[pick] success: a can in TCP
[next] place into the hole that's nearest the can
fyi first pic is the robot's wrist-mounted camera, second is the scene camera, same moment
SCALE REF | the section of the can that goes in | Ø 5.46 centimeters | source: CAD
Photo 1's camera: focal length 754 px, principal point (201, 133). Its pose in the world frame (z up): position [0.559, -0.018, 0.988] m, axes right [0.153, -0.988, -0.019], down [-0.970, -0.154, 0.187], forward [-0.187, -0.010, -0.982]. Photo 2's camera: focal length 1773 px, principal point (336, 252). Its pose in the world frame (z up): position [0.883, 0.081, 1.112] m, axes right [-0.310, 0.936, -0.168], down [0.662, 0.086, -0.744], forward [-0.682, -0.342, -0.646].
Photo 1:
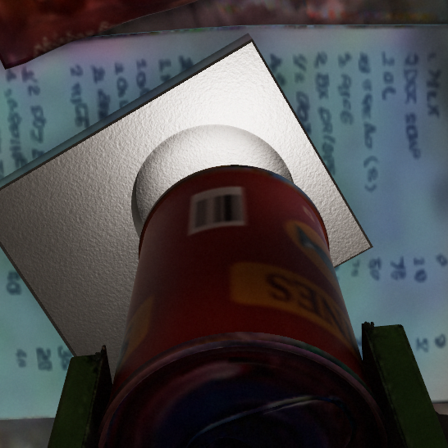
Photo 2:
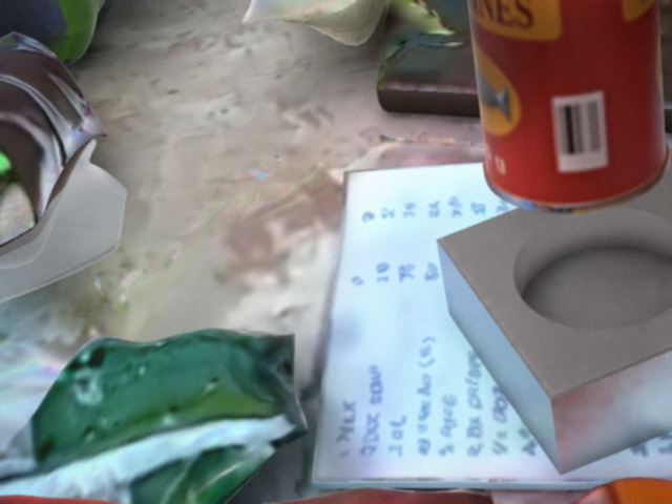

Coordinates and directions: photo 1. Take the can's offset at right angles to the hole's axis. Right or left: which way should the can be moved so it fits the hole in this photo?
left

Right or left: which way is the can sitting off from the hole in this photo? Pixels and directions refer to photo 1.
right

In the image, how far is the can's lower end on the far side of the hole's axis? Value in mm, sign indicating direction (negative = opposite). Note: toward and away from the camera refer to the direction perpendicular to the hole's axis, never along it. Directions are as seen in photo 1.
3.0

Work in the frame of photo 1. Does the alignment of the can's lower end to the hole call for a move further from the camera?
no

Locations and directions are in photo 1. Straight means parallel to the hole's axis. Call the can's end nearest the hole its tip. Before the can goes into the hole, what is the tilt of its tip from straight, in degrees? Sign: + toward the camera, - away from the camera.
+7.8°

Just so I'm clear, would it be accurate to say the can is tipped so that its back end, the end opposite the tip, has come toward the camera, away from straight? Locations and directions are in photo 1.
No
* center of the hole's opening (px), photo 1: (213, 205)
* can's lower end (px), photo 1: (233, 251)
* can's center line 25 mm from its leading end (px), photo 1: (235, 297)
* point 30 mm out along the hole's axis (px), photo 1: (213, 233)
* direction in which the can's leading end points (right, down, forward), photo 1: [0.02, -0.32, 0.95]
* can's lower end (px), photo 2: (575, 165)
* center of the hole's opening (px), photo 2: (604, 266)
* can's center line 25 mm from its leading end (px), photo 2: (569, 91)
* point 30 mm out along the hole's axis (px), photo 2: (597, 191)
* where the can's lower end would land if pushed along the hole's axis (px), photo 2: (585, 260)
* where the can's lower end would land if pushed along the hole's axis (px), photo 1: (230, 213)

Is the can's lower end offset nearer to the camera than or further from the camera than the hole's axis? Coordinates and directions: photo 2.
further
